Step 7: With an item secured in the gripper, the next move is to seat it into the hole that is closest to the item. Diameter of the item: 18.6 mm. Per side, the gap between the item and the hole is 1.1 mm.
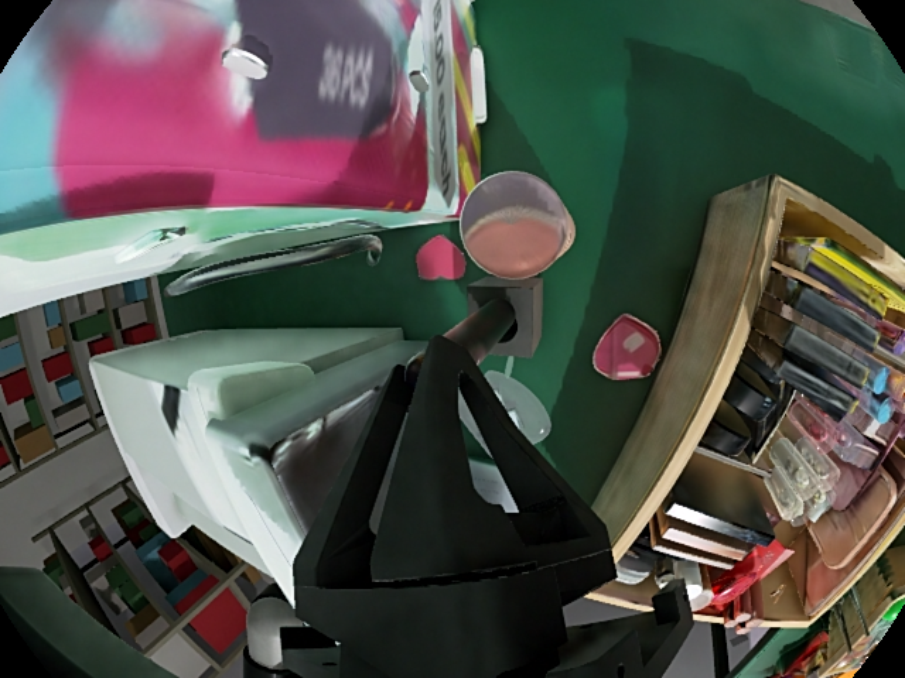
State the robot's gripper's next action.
Shift the item 8 mm down in the image. Then slide it straight in.
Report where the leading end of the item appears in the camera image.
(500,313)
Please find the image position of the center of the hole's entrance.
(500,326)
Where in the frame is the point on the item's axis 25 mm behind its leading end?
(488,324)
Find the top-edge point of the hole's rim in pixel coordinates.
(500,308)
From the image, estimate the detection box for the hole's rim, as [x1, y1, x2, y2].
[483, 308, 517, 342]
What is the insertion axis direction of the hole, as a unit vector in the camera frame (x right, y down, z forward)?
[0.35, -0.29, 0.89]
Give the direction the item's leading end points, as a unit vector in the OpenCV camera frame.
[0.35, -0.28, 0.89]
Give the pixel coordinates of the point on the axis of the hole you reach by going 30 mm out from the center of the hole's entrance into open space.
(486,340)
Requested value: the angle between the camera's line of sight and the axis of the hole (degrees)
20
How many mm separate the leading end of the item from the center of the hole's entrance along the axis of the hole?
1 mm
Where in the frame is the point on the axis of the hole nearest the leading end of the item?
(499,326)
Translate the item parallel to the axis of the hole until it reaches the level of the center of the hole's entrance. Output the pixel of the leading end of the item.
(500,313)
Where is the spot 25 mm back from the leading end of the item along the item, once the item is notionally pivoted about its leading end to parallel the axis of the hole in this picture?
(488,324)
